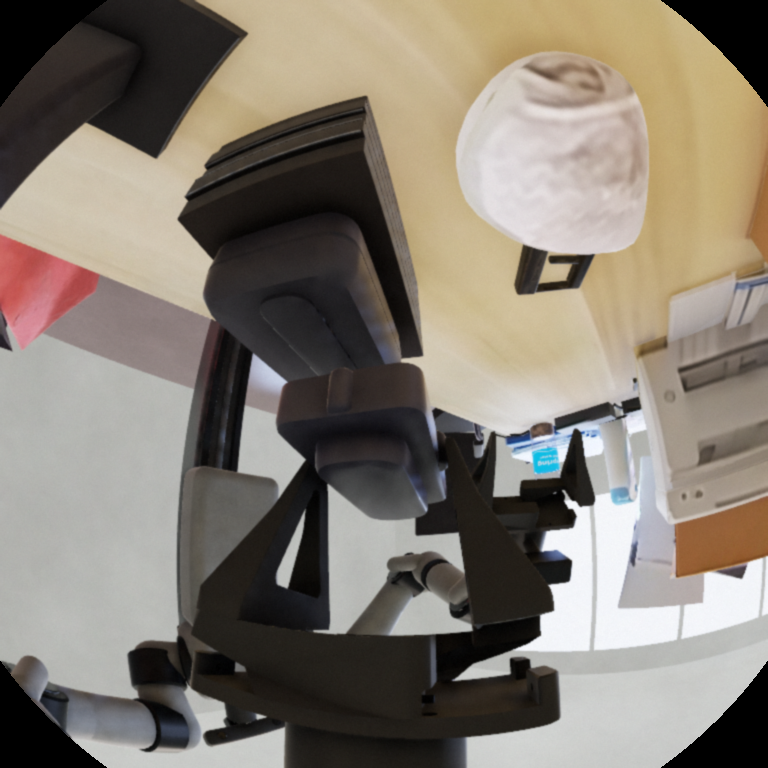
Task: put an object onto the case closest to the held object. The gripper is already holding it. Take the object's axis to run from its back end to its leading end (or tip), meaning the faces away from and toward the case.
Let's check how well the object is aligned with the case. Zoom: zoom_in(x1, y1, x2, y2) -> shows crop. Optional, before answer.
zoom_in(150, 210, 470, 530)
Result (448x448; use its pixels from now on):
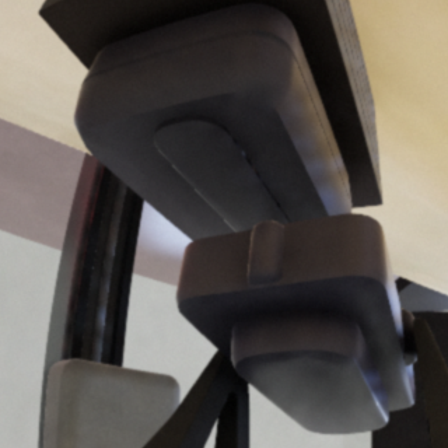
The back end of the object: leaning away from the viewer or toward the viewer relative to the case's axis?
toward
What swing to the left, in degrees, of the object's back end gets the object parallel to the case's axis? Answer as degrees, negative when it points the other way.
-1
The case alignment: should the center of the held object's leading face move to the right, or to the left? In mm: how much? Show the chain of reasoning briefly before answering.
Leading end at (323, 326), case at (243, 209)
Gap along the axis ≈ 41.0 mm
Pushed straight on, it lands at (322, 208)
Its miss has a component of 79.4 px to the right
Scale that way ≈ 2.9 px/mm
Offset = 79.4 / 2.9 = 27.4 mm
Final answer: 27.4 mm left
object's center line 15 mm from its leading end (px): (324, 371)
